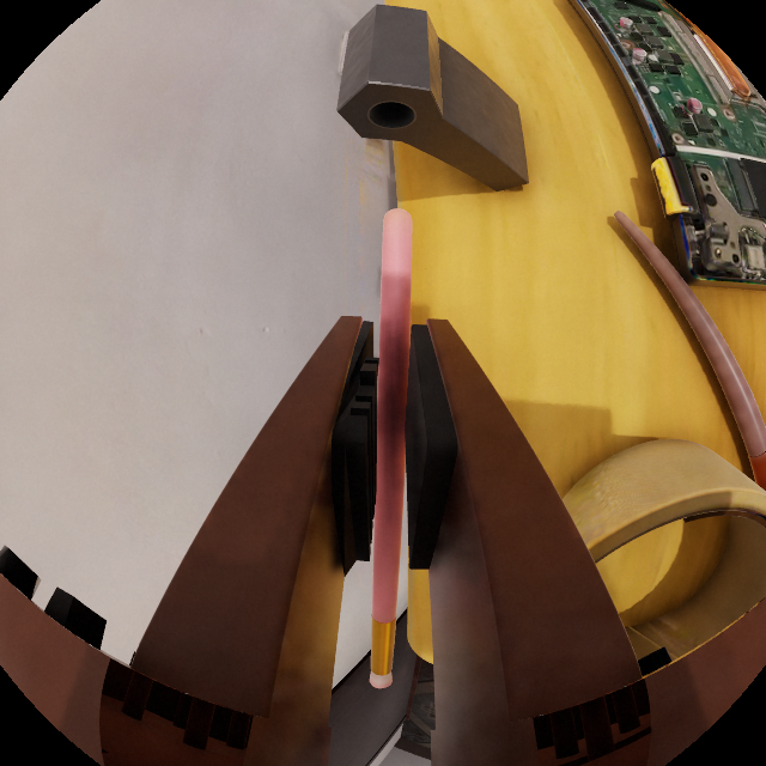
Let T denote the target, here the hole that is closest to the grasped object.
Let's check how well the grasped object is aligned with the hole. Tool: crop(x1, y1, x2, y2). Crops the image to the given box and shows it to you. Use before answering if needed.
crop(280, 70, 560, 350)
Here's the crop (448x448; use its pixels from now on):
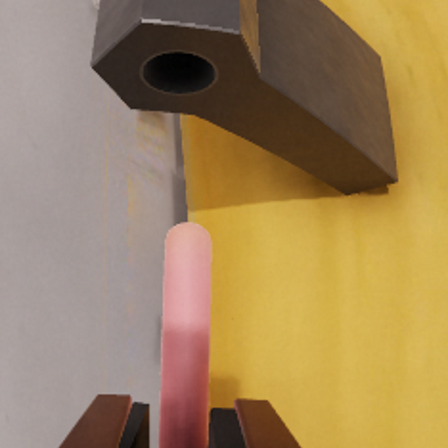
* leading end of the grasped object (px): [188, 226]
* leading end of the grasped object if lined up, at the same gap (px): [172, 216]
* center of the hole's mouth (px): [178, 74]
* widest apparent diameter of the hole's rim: 73 px
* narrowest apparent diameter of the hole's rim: 41 px
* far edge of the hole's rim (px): [178, 93]
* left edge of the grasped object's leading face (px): [167, 225]
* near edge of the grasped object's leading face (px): [189, 217]
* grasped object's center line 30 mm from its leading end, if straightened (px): [181, 423]
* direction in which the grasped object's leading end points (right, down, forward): [0.03, -0.99, -0.11]
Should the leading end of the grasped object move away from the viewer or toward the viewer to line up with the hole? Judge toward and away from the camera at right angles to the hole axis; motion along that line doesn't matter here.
toward
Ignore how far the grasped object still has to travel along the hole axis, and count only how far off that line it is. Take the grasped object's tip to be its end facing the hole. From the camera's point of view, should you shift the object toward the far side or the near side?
The near side
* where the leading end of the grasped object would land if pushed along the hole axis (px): [192, 86]
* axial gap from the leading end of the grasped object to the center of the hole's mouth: 2.7 cm
